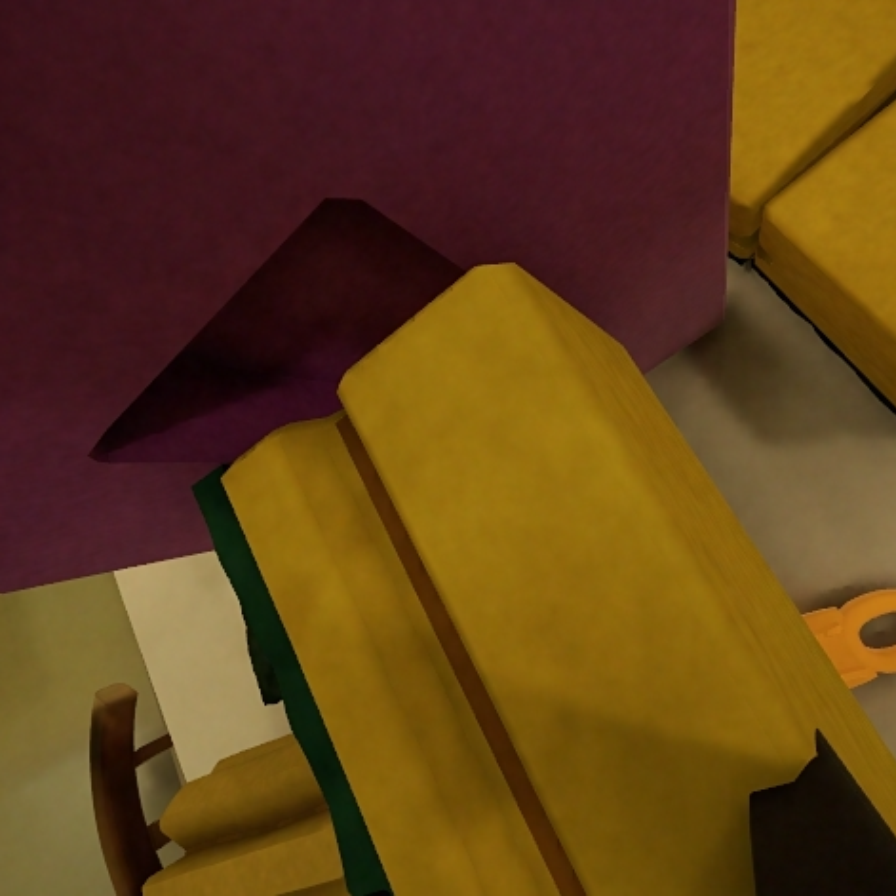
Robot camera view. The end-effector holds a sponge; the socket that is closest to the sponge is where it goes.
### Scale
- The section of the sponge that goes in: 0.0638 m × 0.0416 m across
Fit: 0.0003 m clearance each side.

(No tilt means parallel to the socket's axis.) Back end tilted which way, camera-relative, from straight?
Away from the camera.
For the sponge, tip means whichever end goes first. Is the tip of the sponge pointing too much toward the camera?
Yes
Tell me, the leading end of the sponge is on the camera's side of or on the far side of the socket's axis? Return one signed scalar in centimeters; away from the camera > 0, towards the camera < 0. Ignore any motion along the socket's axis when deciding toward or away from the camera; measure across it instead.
-0.06
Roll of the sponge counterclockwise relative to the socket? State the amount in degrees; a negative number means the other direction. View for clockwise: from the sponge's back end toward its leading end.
1
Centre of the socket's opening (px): (396, 385)
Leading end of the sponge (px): (464, 390)
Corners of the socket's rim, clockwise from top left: (335, 181), (569, 342), (416, 456), (73, 465)
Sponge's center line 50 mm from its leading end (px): (651, 724)
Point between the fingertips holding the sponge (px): (635, 804)
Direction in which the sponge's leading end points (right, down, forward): [-0.48, -0.85, 0.22]
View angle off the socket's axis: 65 degrees
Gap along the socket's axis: 0.62 cm
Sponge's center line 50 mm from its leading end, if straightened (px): (663, 736)
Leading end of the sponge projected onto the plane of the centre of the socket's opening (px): (446, 357)
